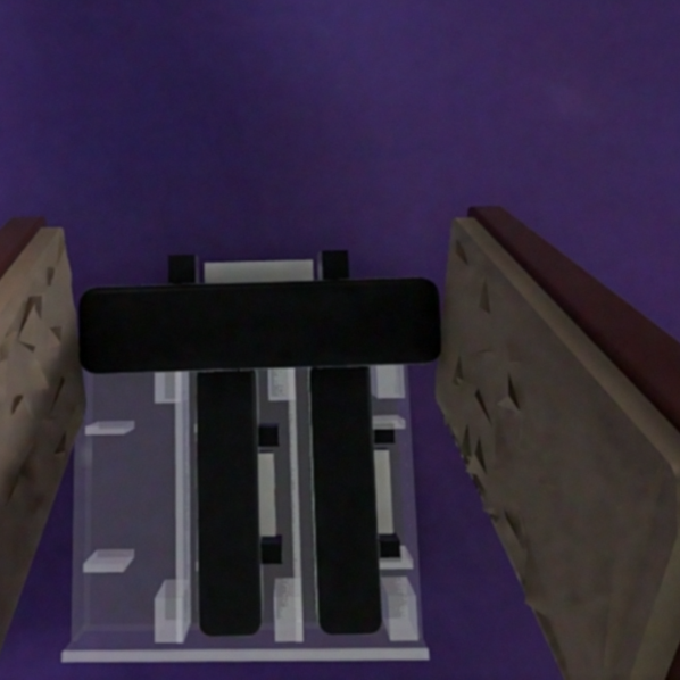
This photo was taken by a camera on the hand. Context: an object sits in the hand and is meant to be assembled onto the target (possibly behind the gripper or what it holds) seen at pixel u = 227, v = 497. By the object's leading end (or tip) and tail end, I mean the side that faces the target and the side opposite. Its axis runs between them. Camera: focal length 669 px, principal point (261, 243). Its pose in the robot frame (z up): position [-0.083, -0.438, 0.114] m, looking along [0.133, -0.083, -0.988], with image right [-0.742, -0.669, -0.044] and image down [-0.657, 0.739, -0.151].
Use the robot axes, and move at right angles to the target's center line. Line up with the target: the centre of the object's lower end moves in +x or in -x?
-x

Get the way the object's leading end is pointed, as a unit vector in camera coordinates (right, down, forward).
[-0.01, 0.11, 0.99]

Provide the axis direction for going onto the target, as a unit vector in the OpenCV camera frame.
[0.04, 0.15, 0.99]

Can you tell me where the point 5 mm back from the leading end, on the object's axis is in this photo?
(259, 310)

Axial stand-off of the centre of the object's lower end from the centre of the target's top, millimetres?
Can't tell exactly when looking along the axis: about 16 to 27 mm. A look from the side would settle it.

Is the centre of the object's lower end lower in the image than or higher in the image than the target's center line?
Higher

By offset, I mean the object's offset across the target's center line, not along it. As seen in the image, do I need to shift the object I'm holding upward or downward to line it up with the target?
downward

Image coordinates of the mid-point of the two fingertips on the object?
(260, 315)

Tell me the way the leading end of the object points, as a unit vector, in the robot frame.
[0.07, 0.01, -1.00]

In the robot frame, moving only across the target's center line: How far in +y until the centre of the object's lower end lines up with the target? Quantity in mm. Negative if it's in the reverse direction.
+23.7

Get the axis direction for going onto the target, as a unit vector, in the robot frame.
[0.00, 0.00, -1.00]

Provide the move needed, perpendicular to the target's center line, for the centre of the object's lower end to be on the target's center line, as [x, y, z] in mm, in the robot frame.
[-13.3, 23.7, 0.0]

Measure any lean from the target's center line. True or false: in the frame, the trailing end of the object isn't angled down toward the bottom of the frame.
False

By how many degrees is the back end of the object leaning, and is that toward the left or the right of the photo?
3°, toward the right.

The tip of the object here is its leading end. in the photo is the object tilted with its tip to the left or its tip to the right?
left
